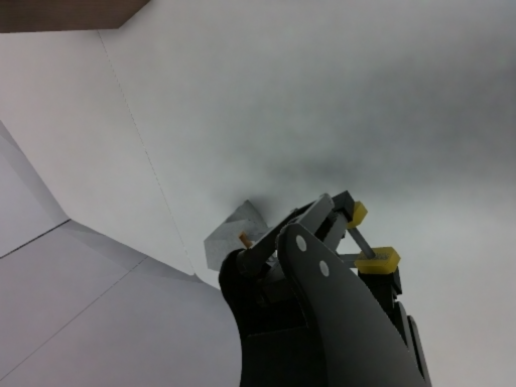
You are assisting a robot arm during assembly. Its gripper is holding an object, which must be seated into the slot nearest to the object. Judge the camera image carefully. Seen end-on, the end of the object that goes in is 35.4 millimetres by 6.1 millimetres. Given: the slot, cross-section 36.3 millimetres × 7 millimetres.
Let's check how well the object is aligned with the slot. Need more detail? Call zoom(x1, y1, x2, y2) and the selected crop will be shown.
zoom(170, 150, 390, 370)
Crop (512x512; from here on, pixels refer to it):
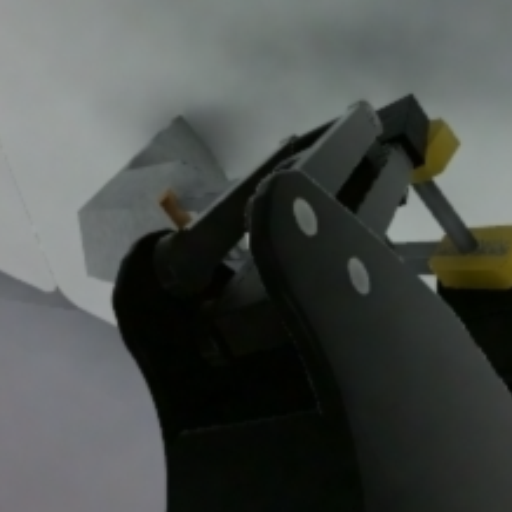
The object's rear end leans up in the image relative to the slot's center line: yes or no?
Yes
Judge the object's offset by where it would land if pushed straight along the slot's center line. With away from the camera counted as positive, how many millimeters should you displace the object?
-2.1 mm
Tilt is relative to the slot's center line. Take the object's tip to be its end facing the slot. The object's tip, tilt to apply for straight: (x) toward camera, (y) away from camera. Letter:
x
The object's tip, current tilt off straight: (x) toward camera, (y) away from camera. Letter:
y
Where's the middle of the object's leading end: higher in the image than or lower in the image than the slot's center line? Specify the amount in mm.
0.3 mm higher
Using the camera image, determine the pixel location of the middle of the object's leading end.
(200, 233)
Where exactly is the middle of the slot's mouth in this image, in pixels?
(192, 233)
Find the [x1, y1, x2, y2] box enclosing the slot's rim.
[159, 191, 224, 274]
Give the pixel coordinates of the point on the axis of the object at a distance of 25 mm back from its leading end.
(235, 229)
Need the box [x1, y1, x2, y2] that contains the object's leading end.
[172, 198, 228, 267]
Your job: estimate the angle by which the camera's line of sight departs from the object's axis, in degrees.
29
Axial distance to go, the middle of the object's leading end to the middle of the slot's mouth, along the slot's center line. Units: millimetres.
2.8 mm
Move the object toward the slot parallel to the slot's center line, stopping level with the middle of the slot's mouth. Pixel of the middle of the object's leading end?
(197, 232)
